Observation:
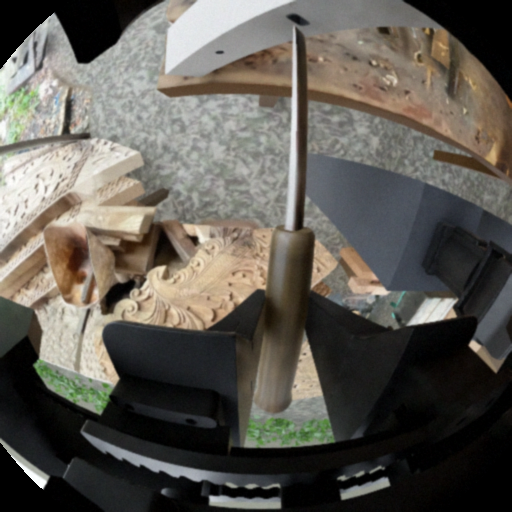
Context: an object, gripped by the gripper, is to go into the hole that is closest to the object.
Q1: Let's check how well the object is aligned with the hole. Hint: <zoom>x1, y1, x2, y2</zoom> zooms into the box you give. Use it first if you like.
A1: <zoom>240, 0, 350, 110</zoom>
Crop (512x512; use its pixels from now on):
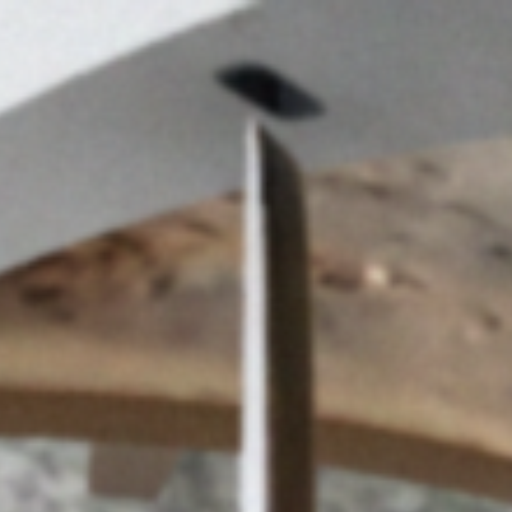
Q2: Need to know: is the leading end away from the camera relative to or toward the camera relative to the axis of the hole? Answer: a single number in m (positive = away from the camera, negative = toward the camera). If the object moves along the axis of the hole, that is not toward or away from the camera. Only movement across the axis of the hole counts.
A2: -0.002
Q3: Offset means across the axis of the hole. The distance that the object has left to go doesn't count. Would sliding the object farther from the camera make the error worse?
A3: No
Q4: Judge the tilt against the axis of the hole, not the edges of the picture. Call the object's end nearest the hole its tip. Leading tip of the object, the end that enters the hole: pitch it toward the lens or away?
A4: Toward the lens
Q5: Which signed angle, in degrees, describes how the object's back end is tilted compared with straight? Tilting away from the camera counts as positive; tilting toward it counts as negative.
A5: -9°
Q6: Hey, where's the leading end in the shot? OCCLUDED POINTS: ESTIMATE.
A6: (276, 142)
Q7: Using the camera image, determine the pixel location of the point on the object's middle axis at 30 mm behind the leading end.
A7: (279, 393)
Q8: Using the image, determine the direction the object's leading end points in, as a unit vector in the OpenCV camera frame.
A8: [0.03, -0.94, -0.35]
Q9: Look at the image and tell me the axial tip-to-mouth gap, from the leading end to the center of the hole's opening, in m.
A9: 0.007 m
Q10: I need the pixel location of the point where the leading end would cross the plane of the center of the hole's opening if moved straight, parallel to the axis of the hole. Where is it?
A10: (273, 85)
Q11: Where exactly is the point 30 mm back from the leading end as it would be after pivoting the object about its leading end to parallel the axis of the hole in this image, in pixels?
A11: (280, 409)
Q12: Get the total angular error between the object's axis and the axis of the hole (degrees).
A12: 9 degrees
